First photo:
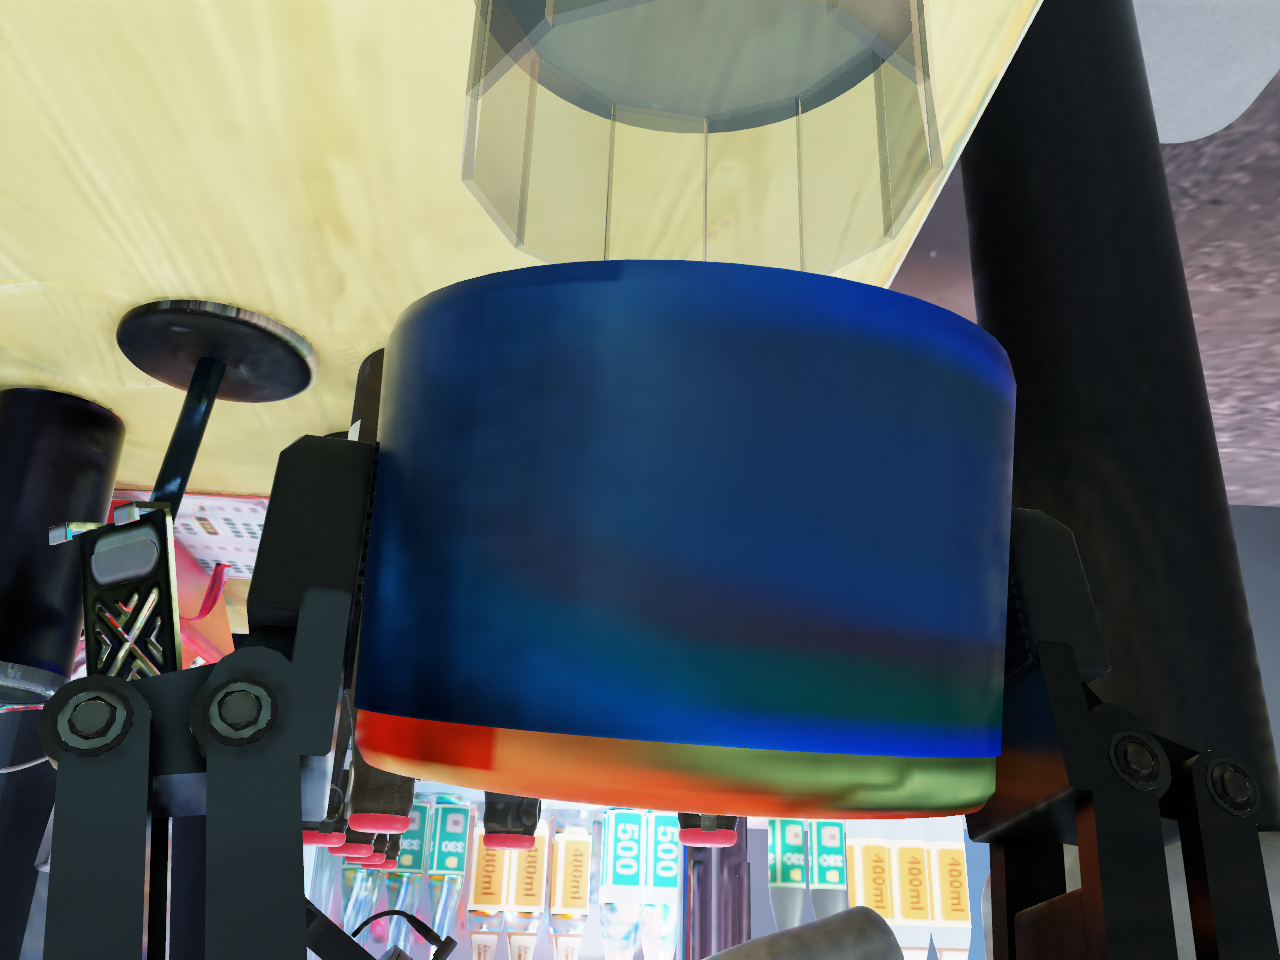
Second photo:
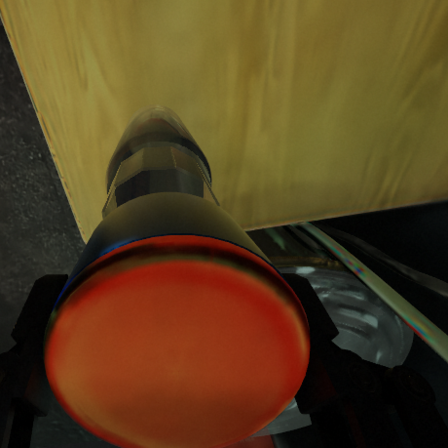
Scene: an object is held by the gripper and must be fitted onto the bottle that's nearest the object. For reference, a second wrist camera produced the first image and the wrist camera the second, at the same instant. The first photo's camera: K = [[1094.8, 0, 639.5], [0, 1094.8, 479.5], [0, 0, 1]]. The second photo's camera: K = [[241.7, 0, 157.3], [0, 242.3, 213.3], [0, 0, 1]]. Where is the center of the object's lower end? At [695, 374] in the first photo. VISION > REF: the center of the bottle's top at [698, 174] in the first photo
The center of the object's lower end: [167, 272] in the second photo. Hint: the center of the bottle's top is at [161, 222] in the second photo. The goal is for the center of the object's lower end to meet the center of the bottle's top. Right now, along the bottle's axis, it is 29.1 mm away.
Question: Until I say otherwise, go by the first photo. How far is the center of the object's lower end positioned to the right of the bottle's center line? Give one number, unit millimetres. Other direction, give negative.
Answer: 0.0
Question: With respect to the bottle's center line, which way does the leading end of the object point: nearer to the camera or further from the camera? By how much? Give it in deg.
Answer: nearer, 12°
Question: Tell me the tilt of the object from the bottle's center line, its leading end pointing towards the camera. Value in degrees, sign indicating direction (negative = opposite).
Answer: 12
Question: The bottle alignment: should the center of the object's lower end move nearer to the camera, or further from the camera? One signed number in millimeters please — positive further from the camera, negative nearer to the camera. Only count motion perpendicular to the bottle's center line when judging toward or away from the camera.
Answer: 4.6
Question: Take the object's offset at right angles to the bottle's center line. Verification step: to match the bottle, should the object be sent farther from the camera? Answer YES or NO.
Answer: YES
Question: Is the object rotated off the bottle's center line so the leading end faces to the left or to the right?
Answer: right
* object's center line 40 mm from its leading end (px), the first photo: [670, 769]
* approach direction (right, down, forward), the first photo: [0.03, -0.92, 0.38]
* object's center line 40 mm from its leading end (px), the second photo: [177, 367]
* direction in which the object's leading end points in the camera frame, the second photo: [-0.02, -0.30, 0.95]
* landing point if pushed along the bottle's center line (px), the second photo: [163, 229]
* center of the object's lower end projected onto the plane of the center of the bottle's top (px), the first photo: [698, 148]
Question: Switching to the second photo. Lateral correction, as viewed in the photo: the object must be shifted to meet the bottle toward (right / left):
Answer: Left
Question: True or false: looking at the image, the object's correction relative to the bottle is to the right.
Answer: False
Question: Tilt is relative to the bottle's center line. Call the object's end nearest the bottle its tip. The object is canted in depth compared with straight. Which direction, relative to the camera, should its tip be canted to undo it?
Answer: Toward the camera
